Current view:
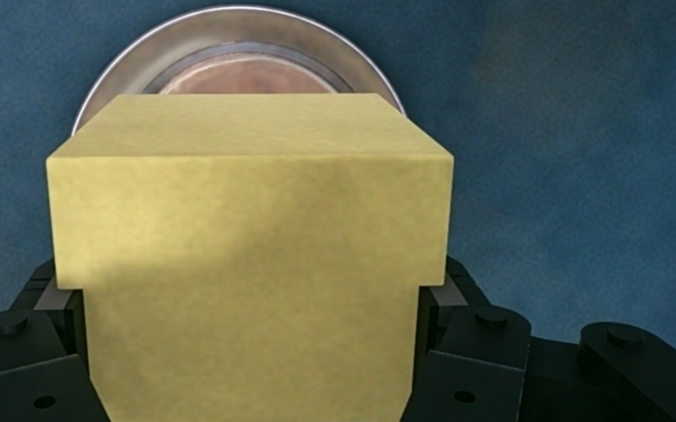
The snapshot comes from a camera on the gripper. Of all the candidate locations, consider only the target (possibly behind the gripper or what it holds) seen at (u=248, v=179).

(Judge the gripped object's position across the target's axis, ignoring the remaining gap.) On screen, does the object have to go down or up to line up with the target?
Up
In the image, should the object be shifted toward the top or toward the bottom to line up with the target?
Toward the top
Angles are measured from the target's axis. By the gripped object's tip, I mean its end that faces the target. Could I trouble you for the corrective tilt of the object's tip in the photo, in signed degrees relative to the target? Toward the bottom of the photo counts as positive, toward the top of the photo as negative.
+14.0°
